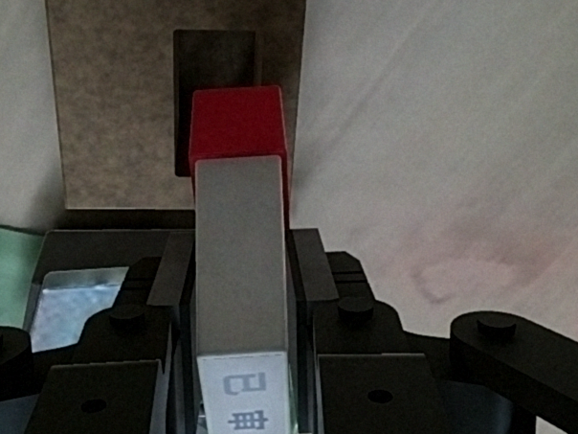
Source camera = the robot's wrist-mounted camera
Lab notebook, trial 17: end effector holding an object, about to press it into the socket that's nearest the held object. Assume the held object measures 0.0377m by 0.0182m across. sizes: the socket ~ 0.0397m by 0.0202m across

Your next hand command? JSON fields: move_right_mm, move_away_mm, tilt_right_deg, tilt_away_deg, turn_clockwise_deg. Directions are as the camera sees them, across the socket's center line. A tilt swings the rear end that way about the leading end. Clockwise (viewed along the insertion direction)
{"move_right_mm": -5.4, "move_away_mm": -4.0, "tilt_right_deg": 1, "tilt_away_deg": -5, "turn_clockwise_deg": 6}
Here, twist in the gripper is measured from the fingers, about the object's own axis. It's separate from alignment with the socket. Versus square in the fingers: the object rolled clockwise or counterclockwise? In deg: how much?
Counterclockwise, 1.8°
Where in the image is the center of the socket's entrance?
(216, 107)
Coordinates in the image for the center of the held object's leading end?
(242, 158)
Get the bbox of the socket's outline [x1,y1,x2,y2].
[172, 29, 263, 177]
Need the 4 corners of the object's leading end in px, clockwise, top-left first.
(192, 89), (280, 84), (285, 219), (208, 224)
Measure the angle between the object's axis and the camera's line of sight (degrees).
38.2°
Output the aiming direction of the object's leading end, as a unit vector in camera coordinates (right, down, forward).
[-0.04, -0.58, 0.81]
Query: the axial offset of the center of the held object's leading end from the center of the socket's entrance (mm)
16.0 mm
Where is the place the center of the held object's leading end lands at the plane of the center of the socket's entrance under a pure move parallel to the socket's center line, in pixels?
(240, 121)
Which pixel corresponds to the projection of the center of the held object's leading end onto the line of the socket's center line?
(217, 144)
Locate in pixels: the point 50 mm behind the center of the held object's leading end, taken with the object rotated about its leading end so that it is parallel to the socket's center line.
(251, 326)
